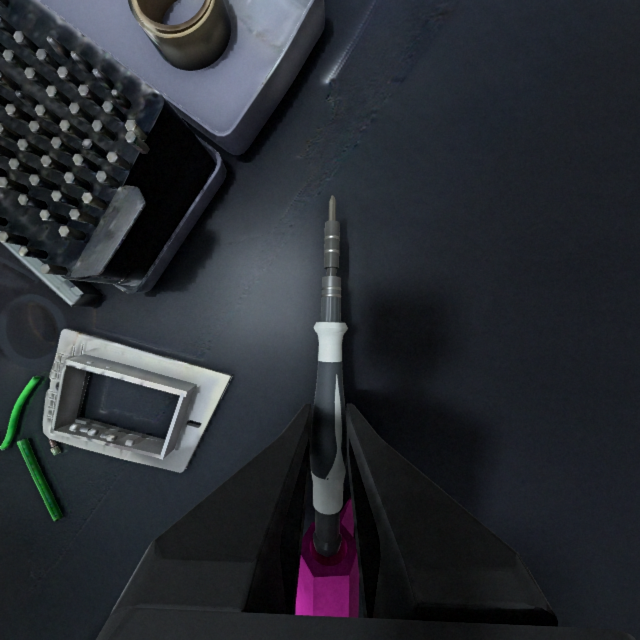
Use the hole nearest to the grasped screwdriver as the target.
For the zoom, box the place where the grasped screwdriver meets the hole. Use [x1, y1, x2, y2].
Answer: [250, 420, 420, 590]
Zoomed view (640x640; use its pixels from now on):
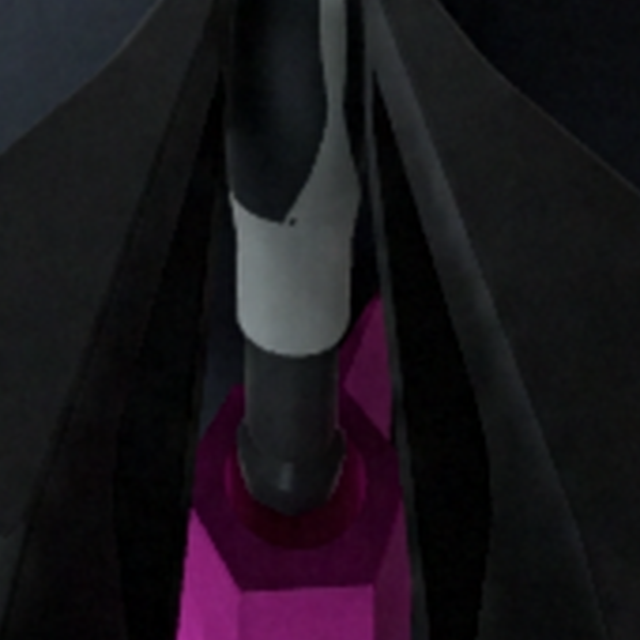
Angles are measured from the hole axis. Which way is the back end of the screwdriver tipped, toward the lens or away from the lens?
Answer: Away from the lens
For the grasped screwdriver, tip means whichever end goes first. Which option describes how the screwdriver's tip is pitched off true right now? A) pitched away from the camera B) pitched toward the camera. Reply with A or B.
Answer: B
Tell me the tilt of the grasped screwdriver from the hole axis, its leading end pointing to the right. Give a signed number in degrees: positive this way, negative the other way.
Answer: 0
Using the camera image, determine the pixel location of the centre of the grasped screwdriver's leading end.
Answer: (290, 467)
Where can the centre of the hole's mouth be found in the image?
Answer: (295, 474)
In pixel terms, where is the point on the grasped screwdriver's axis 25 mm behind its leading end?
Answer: (293, 257)
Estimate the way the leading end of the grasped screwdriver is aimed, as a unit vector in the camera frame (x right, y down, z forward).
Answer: [-0.02, 1.00, -0.03]
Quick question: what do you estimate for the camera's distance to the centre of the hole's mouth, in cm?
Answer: 15.0 cm
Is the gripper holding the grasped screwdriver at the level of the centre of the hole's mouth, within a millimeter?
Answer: yes
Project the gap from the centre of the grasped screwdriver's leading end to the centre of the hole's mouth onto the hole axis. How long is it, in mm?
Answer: 0.6 mm
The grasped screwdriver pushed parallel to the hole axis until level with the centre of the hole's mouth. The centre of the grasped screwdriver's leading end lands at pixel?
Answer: (290, 471)
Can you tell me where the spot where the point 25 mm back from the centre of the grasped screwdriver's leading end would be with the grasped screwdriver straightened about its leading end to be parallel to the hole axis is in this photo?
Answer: (293, 268)
